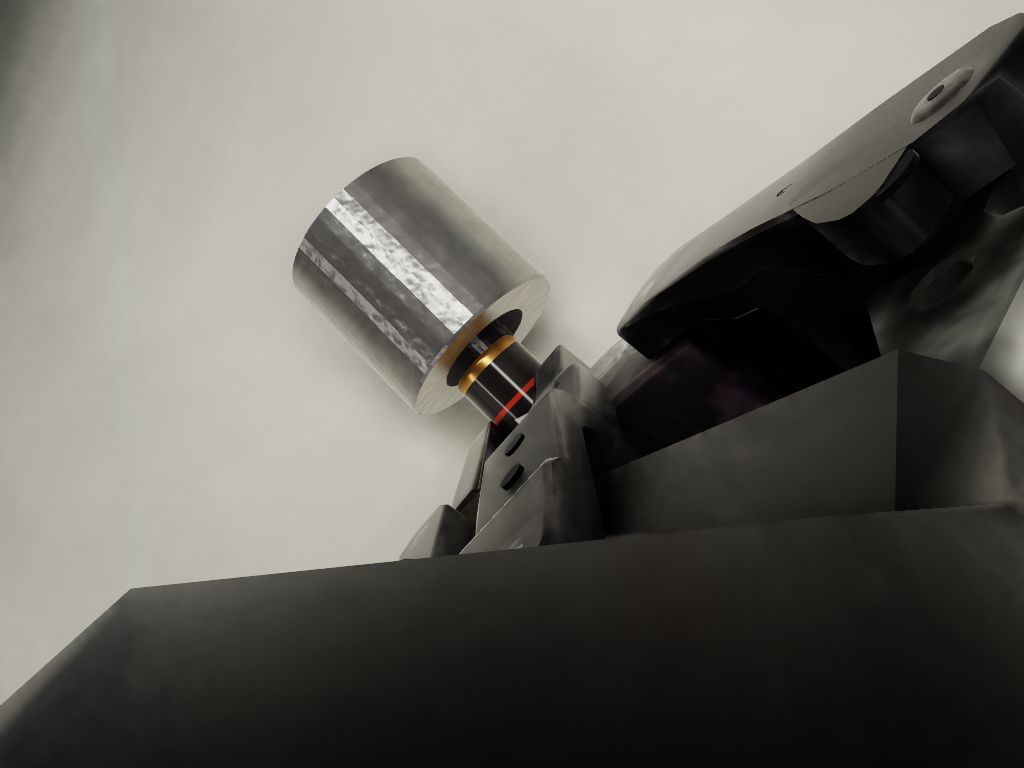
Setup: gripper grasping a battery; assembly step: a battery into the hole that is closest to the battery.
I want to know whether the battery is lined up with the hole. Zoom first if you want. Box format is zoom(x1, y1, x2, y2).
zoom(370, 240, 570, 440)
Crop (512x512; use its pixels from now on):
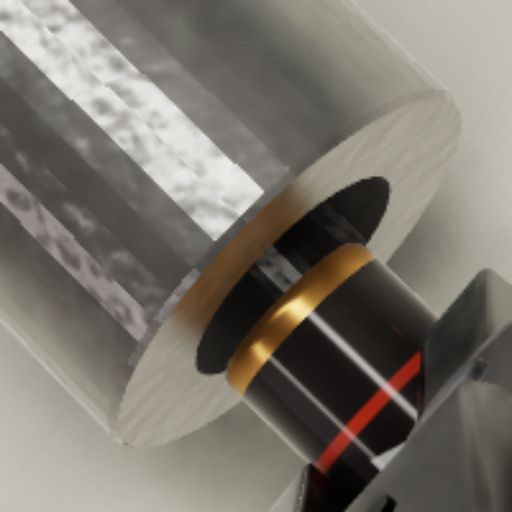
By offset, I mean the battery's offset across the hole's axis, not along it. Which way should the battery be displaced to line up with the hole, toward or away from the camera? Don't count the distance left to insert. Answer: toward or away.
away
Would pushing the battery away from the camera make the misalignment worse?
No
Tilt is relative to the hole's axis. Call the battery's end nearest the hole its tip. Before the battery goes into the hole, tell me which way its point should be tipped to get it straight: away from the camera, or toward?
Away
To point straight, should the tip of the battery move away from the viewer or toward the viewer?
away
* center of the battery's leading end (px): (287, 306)
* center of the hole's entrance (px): (294, 277)
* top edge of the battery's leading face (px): (357, 235)
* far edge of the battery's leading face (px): (297, 315)
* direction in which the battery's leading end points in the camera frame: [-0.71, -0.69, 0.10]
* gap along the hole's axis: 1.7 mm
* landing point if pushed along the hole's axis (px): (271, 290)
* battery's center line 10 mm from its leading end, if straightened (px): (385, 402)
